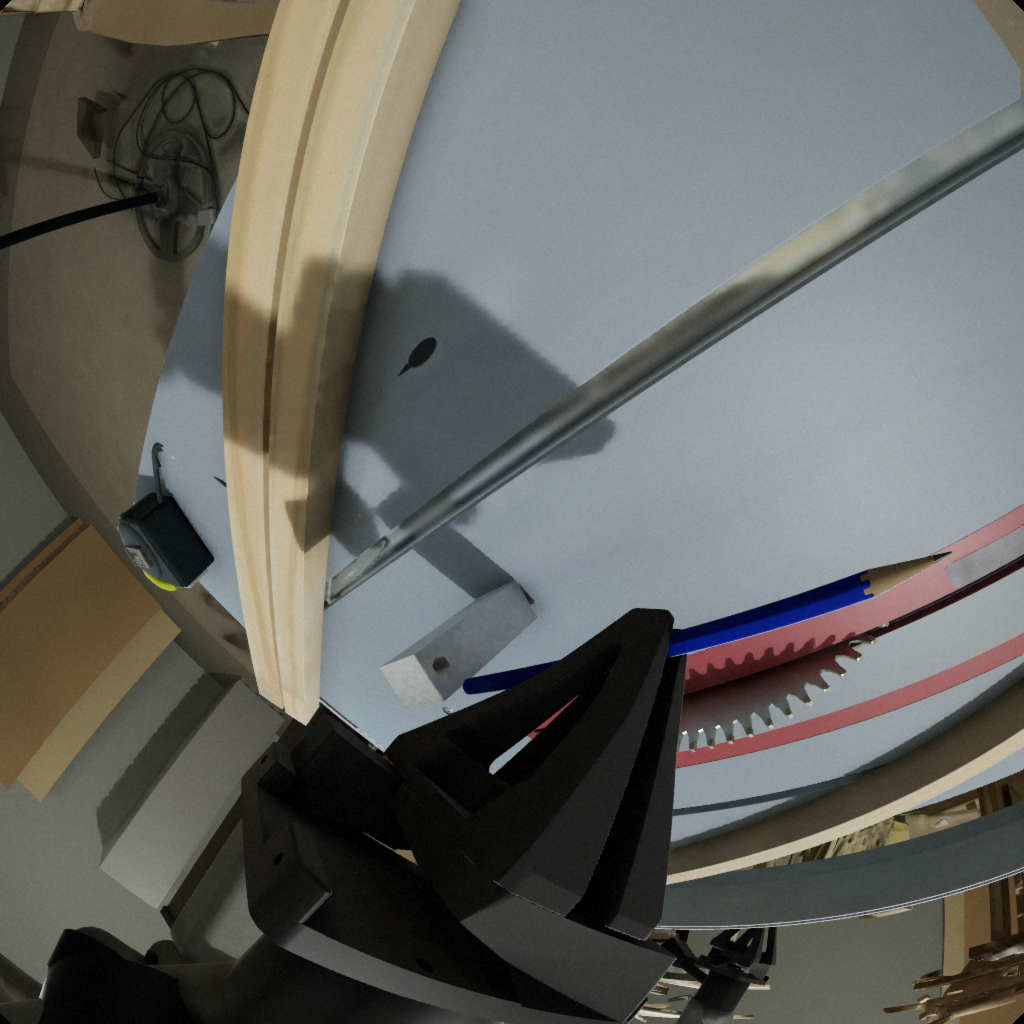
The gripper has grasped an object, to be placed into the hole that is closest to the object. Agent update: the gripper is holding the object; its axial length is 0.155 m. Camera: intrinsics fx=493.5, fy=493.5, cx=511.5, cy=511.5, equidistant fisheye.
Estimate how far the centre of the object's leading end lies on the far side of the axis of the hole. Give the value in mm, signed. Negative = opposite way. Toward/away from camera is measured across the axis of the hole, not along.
2.6
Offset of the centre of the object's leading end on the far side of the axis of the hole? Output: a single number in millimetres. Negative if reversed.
2.6
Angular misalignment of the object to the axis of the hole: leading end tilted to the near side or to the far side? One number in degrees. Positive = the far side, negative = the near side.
1
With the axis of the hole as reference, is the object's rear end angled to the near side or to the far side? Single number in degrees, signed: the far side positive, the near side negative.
-1
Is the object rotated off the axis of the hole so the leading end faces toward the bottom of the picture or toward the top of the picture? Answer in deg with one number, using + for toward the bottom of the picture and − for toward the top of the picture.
-4
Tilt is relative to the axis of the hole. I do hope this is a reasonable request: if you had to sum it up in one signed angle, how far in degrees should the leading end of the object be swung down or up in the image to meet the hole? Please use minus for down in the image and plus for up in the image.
-4°
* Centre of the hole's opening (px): (441, 666)
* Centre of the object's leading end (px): (467, 687)
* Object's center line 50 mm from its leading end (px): (573, 667)
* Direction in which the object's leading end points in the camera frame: [-0.68, 0.36, 0.64]
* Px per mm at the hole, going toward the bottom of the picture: 2.7
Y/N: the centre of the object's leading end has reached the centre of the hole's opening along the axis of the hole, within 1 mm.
No
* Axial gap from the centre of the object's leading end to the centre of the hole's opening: 7.4 mm
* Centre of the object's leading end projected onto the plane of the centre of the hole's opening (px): (454, 690)
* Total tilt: 4°
